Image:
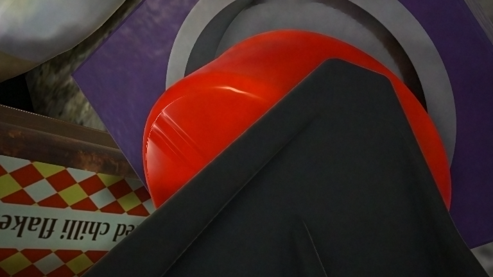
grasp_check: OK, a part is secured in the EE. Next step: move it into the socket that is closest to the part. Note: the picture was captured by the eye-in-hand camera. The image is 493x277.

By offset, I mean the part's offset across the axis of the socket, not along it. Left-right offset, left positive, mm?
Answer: -7 mm
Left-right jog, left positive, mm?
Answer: 7 mm
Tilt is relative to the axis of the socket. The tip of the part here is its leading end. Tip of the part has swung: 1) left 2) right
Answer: 2
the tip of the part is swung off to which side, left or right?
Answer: right
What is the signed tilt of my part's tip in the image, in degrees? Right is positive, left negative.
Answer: 8°
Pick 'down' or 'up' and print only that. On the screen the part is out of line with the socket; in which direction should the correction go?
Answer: up
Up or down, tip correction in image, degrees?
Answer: Down 10°
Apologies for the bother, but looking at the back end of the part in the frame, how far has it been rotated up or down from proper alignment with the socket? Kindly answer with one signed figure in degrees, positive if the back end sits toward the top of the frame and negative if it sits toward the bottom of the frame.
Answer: -10°
